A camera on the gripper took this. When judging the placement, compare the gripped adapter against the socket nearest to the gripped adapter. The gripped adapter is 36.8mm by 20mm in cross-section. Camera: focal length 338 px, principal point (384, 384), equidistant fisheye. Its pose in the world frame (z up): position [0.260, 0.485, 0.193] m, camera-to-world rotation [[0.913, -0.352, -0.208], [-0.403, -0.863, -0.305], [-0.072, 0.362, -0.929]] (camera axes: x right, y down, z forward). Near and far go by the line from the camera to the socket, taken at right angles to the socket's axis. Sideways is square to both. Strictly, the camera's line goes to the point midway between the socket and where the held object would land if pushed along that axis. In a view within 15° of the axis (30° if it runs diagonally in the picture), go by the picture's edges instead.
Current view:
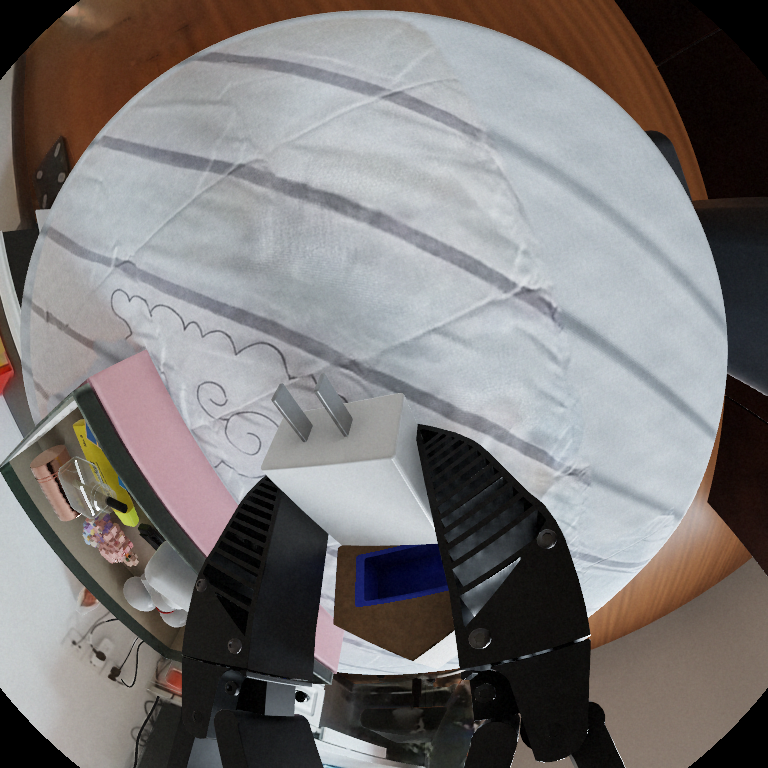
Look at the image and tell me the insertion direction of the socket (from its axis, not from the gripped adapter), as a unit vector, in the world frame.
[0.00, -0.97, -0.23]

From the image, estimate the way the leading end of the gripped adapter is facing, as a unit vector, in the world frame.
[-0.05, -0.95, -0.30]

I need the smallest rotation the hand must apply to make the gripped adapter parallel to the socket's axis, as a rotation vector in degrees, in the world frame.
[-4, -1, 3]

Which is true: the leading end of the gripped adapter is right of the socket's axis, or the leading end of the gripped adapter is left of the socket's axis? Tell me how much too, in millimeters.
9.5 mm right

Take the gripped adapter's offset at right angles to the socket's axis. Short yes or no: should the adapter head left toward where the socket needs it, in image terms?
Yes

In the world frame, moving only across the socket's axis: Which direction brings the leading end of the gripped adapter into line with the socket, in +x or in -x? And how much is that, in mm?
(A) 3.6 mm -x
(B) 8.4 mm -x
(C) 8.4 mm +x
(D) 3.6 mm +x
B

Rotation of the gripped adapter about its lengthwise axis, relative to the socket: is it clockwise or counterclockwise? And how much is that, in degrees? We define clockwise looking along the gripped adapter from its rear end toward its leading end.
12° clockwise

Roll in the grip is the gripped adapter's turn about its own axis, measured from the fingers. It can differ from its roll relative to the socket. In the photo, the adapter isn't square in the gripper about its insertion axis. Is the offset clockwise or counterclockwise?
Clockwise

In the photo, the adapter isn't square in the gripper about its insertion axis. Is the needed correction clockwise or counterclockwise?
Counterclockwise

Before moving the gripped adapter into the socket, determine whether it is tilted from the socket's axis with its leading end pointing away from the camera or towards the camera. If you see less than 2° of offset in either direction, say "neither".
Away

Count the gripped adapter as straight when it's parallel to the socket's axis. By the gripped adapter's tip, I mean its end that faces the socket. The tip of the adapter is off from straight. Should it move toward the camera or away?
toward
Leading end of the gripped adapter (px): (394, 519)
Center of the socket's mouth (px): (406, 570)
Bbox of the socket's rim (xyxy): [364, 538, 454, 601]
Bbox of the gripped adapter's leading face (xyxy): [340, 490, 448, 546]
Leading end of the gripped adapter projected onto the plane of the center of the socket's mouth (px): (424, 557)
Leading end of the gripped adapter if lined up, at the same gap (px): (371, 536)
